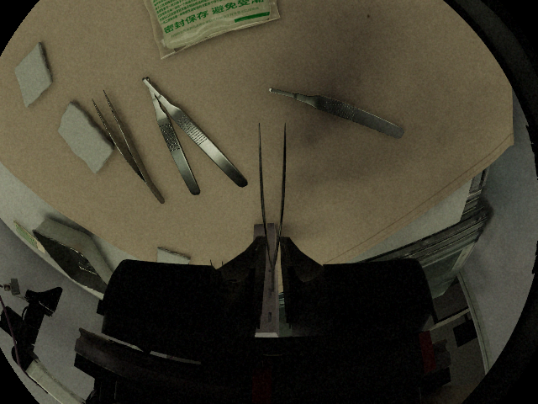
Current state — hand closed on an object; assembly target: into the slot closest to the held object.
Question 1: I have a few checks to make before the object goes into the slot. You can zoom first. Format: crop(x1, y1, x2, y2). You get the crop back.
crop(230, 230, 330, 330)
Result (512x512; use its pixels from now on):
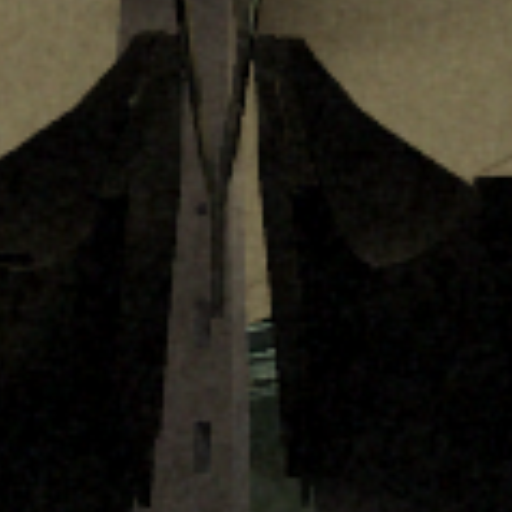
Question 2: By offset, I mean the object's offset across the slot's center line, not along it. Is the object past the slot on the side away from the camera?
No
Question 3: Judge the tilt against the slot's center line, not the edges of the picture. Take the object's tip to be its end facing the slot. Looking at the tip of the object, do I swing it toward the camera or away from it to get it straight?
Away
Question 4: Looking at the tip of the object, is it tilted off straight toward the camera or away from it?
Toward
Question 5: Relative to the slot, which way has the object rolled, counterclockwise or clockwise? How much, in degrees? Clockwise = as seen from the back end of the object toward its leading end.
1° counterclockwise
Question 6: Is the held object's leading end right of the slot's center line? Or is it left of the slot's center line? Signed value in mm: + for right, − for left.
3.0
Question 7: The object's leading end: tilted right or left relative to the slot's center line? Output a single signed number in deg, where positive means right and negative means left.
-9
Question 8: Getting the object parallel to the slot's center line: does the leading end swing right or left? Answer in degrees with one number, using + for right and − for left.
9
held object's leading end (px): (216, 309)
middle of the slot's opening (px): (202, 323)
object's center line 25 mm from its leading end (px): (216, 223)
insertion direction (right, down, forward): [0.12, 0.72, 0.69]
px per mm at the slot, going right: 5.6
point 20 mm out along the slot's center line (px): (188, 279)
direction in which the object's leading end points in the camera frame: [0.01, 0.83, 0.56]
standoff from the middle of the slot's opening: 10.0 mm
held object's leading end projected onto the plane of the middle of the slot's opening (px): (222, 330)
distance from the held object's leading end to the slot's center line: 3.9 mm
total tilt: 12°
